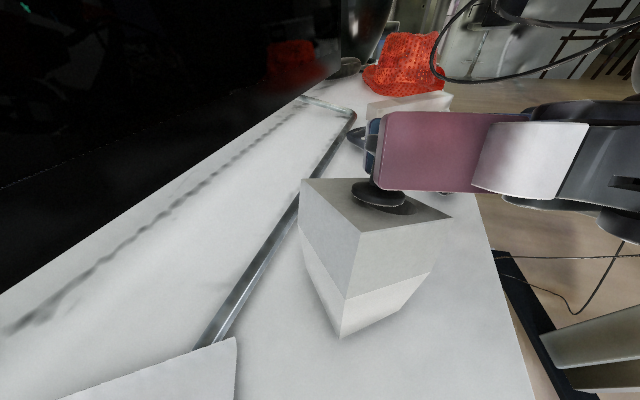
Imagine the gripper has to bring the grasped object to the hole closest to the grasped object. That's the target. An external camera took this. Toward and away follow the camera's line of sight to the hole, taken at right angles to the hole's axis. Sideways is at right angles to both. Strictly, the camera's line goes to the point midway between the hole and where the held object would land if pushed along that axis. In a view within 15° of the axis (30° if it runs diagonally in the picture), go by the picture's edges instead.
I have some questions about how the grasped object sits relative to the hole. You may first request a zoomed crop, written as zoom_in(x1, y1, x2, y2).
zoom_in(290, 140, 450, 300)
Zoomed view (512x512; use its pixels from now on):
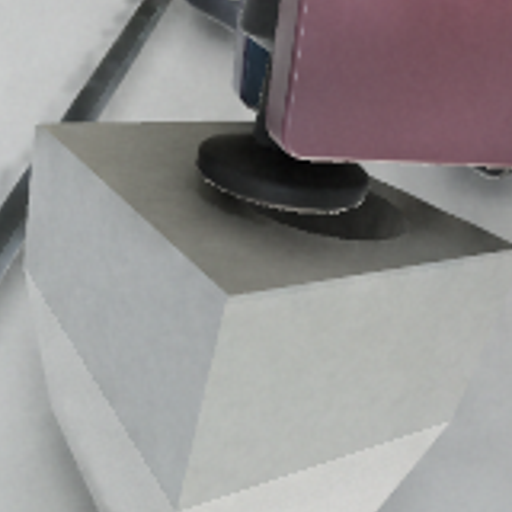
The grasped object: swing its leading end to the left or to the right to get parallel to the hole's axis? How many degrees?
0.7 degrees left
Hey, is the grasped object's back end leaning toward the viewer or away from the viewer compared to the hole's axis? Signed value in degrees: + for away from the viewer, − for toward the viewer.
0.4
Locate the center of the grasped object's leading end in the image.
(276, 181)
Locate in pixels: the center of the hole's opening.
(316, 200)
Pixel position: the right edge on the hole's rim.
(409, 223)
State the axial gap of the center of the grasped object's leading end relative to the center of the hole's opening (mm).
2.7
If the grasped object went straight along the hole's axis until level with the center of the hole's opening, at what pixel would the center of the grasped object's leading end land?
(271, 201)
